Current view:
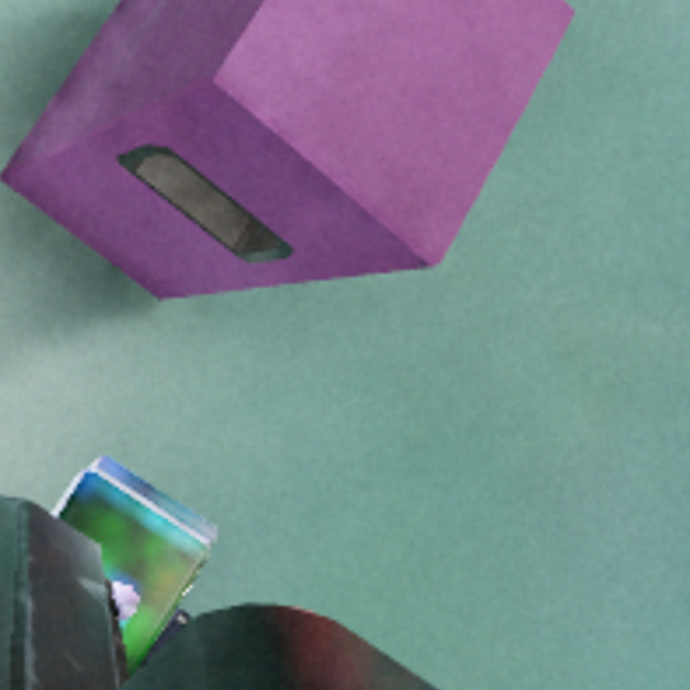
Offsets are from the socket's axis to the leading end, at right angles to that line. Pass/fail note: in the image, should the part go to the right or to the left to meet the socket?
To the left
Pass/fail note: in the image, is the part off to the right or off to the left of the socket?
Off to the right
